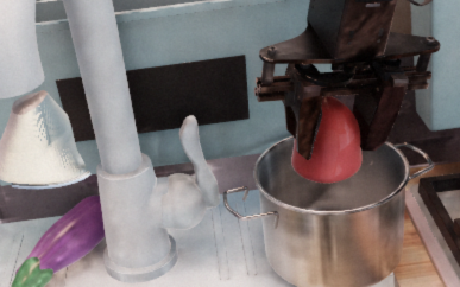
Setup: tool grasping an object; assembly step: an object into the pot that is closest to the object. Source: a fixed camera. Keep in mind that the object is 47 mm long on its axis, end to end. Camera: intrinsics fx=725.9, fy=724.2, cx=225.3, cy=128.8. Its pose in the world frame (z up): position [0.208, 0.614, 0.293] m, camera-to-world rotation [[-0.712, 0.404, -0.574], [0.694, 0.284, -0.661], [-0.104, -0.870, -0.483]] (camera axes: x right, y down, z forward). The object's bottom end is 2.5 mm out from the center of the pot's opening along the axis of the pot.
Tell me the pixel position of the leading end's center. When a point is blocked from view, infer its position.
(328, 167)
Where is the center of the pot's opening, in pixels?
(330, 167)
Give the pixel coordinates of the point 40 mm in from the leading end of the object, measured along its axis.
(327, 106)
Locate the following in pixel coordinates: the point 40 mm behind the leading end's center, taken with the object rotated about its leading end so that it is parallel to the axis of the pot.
(325, 108)
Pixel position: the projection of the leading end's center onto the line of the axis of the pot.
(330, 163)
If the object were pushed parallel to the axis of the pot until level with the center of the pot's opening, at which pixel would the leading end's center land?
(328, 171)
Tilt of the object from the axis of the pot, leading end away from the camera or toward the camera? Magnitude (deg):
Toward, 4°
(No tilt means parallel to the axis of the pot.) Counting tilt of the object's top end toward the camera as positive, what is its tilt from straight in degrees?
-4°
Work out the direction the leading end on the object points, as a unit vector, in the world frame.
[0.06, 0.02, -1.00]
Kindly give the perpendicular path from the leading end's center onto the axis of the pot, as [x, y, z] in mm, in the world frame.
[-4.1, -1.7, 0.0]
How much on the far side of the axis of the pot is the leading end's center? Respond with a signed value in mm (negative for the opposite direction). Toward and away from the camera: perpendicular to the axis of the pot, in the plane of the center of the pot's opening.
-4.2
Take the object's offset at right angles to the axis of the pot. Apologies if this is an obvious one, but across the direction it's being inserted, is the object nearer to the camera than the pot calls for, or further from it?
nearer
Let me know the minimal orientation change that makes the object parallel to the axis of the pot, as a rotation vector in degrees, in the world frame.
[-1, 4, 0]
